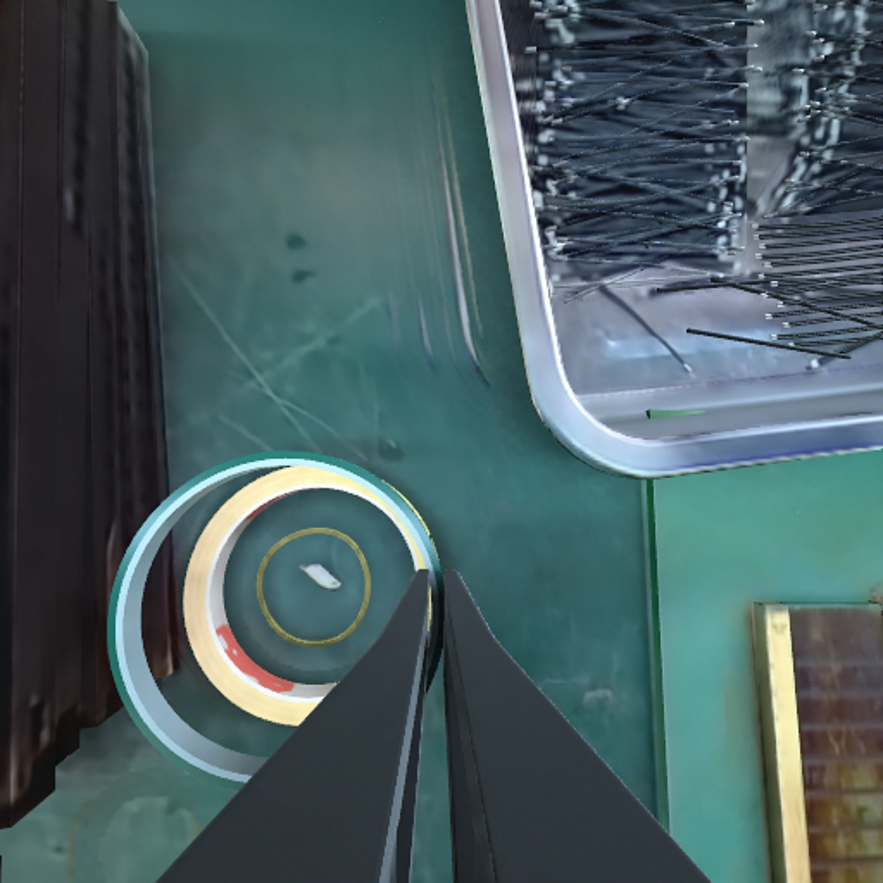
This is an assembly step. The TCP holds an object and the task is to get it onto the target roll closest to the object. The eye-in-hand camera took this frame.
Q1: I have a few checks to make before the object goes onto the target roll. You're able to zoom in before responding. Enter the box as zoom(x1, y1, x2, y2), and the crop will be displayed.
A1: zoom(0, 280, 540, 820)
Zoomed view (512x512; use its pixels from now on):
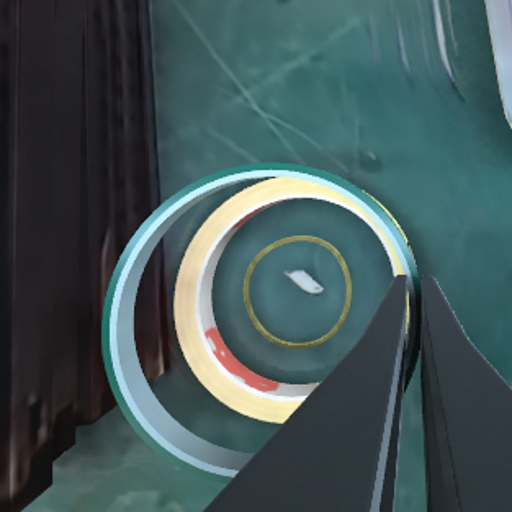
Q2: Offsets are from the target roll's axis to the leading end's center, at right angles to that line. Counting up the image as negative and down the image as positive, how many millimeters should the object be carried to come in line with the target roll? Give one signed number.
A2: +6 mm
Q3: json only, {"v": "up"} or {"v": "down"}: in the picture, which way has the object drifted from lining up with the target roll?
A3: {"v": "up"}
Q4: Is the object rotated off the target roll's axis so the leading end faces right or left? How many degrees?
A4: 0°
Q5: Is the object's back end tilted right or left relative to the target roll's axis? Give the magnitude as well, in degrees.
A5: 0°
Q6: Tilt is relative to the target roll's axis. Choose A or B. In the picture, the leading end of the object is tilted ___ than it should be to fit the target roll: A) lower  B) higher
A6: B
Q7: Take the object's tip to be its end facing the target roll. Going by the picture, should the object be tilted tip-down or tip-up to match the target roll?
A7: tip-down
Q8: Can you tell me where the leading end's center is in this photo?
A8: (274,311)
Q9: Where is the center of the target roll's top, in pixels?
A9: (299,294)
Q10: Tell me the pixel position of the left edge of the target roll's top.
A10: (172,296)
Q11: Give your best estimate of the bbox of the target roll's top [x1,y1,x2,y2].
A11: [172, 174, 418, 423]
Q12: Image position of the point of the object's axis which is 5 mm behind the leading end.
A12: (269,317)
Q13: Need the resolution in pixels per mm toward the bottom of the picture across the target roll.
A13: 2.6
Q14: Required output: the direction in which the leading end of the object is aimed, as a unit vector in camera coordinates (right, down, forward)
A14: [-0.07, 0.08, 0.99]
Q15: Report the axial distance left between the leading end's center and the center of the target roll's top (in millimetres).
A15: 44 mm
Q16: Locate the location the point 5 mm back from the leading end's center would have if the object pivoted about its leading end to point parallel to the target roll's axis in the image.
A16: (269,316)
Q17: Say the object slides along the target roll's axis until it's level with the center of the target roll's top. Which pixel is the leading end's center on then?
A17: (308,279)
